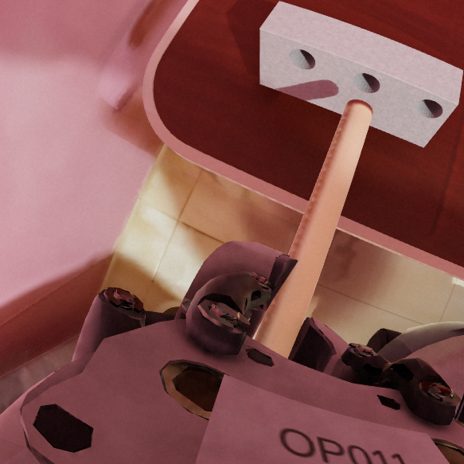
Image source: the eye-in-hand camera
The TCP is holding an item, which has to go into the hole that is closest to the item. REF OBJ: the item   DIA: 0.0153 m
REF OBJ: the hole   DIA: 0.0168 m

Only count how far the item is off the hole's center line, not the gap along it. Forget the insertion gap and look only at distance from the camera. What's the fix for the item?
Move it away from the camera.

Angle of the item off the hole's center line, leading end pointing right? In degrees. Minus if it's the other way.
-1.0

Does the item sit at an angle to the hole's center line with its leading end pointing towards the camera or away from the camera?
away

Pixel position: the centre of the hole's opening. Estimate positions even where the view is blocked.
[366, 83]

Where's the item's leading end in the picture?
[359, 109]

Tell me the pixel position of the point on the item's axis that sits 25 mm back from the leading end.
[347, 144]

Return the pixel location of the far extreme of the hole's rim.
[363, 91]

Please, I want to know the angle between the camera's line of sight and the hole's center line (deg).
49.2°

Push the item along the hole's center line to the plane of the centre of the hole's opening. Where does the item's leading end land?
[370, 78]
